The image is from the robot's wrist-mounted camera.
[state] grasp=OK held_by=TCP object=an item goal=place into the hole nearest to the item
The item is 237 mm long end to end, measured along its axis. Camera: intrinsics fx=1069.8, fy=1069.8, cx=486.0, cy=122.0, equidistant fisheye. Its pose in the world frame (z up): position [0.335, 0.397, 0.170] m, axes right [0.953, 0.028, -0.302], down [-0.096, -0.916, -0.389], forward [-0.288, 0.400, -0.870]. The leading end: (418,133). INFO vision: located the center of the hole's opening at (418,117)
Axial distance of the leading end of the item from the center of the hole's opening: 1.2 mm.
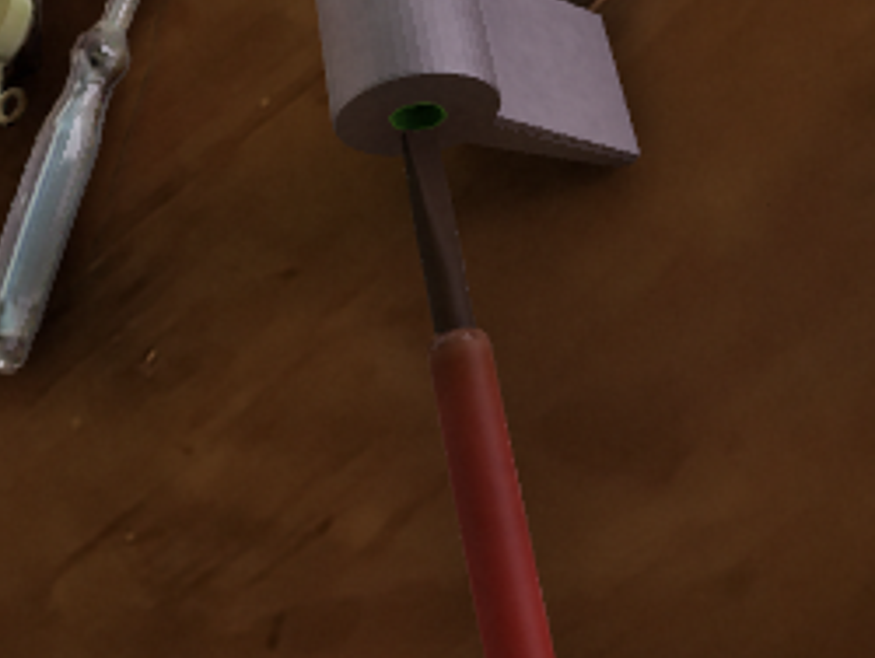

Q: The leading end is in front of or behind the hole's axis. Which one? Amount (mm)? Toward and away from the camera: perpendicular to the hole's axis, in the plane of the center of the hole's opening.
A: behind, 3 mm

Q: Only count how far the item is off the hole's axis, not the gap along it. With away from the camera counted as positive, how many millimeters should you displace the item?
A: -3 mm

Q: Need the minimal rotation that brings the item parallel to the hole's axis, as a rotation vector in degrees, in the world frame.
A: [0, 0, 0]

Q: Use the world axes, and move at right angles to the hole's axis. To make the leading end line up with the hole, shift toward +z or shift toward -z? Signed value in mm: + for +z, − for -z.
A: +3

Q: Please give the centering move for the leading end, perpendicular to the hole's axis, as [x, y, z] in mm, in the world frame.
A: [1.2, 0.3, 2.7]

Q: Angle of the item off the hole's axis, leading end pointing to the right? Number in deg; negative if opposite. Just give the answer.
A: 0
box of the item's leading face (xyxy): [399, 128, 436, 139]
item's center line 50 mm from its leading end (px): (482,474)
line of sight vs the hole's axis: 62°
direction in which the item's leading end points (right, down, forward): [-0.19, -0.87, 0.45]
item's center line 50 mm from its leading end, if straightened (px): (481,474)
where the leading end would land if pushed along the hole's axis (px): (417,126)
